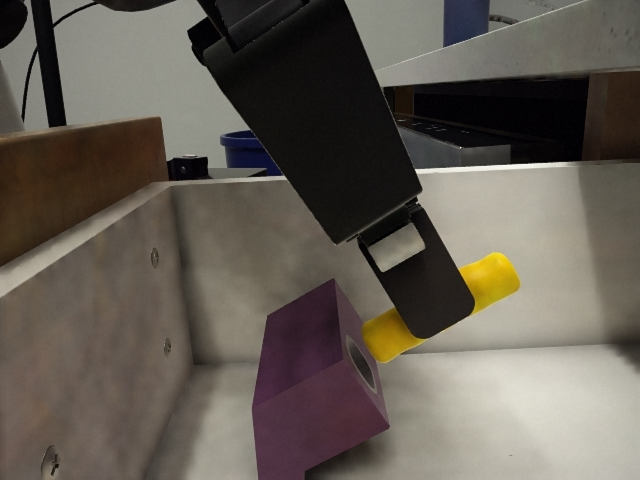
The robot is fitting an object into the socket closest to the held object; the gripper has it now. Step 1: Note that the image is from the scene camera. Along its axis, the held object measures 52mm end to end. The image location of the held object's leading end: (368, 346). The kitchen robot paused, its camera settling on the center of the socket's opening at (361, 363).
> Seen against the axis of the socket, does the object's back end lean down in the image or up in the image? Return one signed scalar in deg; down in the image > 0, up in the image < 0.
0

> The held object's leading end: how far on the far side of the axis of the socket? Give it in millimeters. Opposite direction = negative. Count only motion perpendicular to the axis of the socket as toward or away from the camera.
-6.8

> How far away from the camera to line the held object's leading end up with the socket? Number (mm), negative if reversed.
+6.8

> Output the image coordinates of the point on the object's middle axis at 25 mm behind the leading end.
(435, 309)

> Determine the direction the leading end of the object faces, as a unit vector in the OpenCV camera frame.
[-0.85, 0.50, 0.14]

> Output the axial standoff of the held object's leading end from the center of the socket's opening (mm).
6.1

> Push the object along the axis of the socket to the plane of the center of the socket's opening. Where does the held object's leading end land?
(352, 354)

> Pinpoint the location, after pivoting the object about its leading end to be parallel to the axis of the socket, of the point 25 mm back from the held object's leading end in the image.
(435, 310)
